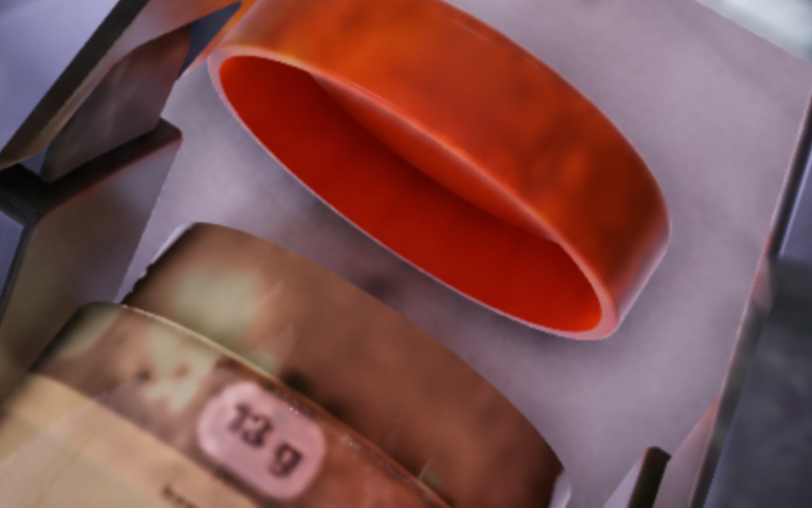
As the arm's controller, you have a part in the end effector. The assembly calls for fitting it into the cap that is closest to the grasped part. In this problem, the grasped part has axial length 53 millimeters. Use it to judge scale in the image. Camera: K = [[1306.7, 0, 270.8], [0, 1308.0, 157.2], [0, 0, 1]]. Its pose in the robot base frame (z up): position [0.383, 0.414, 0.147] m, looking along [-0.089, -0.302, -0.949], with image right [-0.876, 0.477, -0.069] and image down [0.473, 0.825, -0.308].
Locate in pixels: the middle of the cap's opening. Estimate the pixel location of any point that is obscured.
[401, 198]

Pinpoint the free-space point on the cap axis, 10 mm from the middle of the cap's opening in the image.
[338, 289]

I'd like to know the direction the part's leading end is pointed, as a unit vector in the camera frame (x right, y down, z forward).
[0.56, -0.76, 0.33]

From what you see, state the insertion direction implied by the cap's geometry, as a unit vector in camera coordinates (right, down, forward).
[0.57, -0.79, 0.22]

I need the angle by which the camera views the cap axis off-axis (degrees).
75

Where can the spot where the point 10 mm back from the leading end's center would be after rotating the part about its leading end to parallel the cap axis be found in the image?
[294, 468]

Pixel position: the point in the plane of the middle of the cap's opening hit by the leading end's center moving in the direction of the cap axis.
[456, 229]

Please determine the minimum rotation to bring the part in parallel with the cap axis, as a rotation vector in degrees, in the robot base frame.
[-3, 6, -1]

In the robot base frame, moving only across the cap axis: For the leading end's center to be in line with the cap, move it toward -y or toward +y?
-y

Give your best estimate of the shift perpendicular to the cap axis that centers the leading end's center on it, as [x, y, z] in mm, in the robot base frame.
[2.5, -5.1, -1.1]

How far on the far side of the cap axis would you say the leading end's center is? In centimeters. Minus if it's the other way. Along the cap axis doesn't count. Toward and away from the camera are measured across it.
-0.18

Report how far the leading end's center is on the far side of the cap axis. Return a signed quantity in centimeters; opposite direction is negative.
-0.18

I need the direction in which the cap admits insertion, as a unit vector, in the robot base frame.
[-0.90, -0.44, -0.01]

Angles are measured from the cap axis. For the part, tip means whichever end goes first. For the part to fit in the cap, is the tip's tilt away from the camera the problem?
Yes

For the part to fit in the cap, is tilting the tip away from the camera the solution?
No

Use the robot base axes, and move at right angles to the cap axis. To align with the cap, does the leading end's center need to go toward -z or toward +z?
-z
